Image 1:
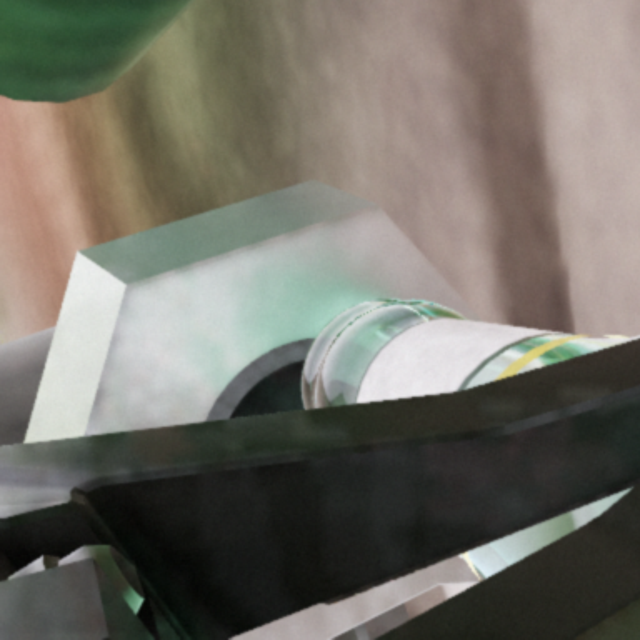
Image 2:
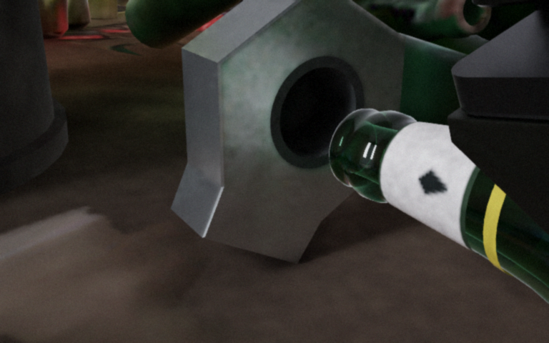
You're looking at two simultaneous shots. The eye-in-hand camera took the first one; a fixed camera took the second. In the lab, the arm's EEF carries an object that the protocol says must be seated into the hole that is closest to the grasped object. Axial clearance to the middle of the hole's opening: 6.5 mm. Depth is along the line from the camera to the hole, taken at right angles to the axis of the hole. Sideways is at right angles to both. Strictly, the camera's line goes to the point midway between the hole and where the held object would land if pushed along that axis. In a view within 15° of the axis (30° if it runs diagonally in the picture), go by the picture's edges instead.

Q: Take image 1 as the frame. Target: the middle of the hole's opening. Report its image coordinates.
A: (308, 447)
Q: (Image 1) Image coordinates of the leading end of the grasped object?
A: (374, 376)
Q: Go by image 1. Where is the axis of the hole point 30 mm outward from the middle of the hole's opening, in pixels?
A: (393, 510)
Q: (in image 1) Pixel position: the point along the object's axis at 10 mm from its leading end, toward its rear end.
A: (400, 389)
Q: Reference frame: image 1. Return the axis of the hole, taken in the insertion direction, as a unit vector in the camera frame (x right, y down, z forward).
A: [-0.61, -0.22, 0.76]
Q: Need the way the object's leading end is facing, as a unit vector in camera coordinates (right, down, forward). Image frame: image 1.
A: [-0.57, -0.14, 0.81]
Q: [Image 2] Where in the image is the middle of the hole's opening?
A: (319, 113)
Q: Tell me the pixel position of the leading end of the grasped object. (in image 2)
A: (355, 146)
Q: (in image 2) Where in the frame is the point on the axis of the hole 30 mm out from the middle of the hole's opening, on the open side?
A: (380, 140)
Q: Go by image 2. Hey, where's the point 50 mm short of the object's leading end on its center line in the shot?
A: (484, 190)
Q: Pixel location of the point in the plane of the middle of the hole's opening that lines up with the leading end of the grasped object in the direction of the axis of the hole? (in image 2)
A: (343, 140)
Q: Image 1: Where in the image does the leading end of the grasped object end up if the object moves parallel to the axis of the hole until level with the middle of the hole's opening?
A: (356, 366)
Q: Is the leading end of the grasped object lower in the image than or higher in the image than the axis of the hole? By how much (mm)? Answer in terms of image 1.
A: Higher, 15.5 mm
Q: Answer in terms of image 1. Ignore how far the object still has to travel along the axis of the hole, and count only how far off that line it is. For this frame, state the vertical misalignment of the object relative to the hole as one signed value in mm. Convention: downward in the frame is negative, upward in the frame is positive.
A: +15.5 mm
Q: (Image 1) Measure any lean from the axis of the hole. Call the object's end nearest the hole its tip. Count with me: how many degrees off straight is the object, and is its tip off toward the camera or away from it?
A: 5 degrees, away from the camera.
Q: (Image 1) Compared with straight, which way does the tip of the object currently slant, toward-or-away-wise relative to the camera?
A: Away from the camera
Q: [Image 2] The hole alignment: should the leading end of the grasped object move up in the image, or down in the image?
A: Up
